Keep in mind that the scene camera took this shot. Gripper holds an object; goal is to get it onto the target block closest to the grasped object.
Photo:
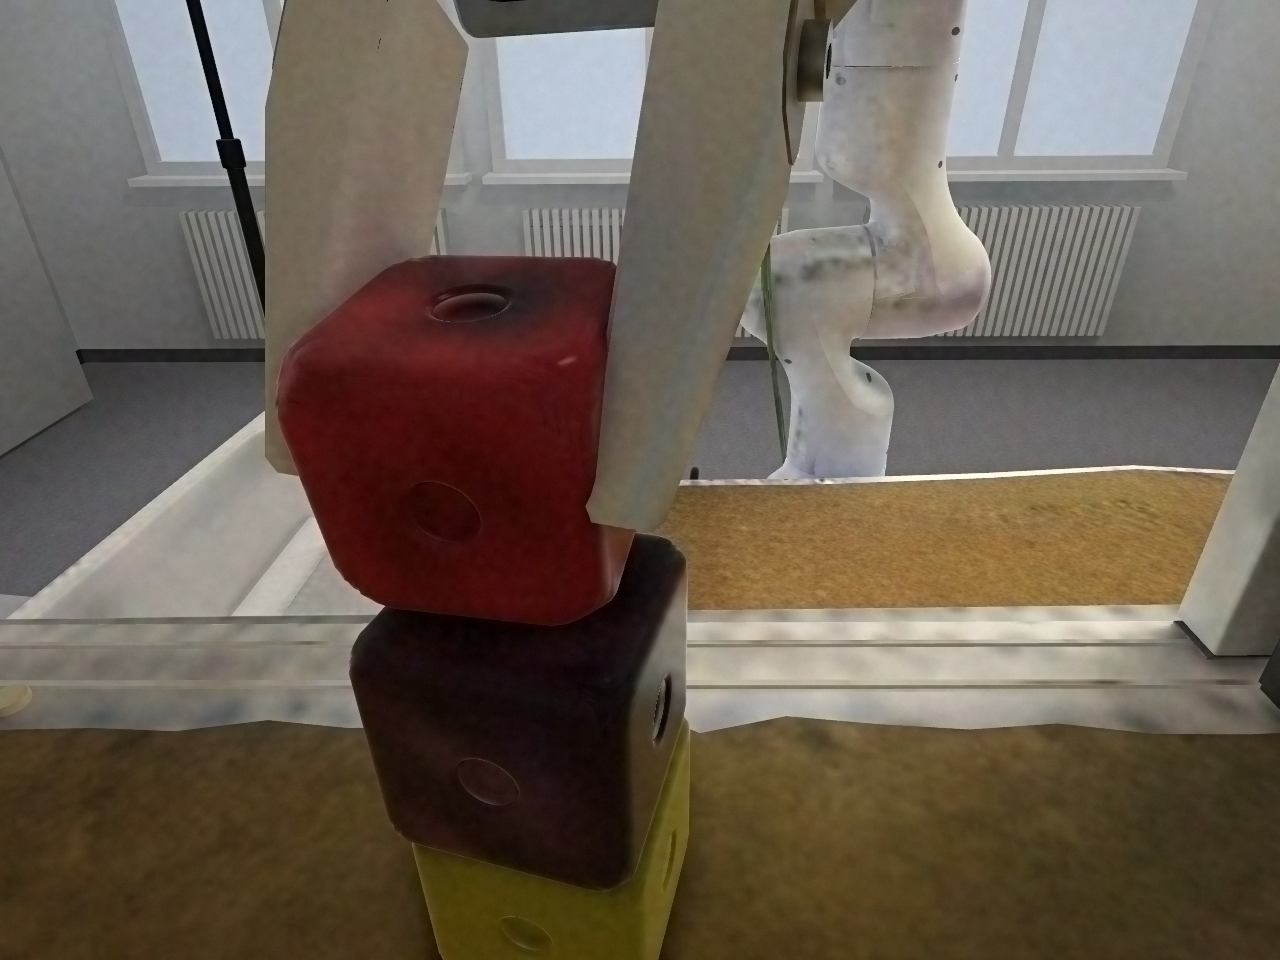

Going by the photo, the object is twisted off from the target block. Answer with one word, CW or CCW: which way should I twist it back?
CW

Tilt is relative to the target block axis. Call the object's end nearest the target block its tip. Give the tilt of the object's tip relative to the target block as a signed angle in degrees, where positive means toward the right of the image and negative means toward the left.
+4°

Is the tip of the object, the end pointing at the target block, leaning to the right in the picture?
Yes

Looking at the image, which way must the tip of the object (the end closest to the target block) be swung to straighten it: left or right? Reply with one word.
left

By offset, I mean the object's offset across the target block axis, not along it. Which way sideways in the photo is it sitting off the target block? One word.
left

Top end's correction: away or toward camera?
away

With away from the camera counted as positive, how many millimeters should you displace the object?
-5.1 mm

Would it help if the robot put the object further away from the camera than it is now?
No

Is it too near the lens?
No

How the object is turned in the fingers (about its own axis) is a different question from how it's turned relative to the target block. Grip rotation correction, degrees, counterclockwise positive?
-6°

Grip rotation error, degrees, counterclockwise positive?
+6°

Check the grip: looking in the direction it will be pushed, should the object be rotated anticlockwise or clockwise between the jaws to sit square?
It should be rotated clockwise between the jaws.
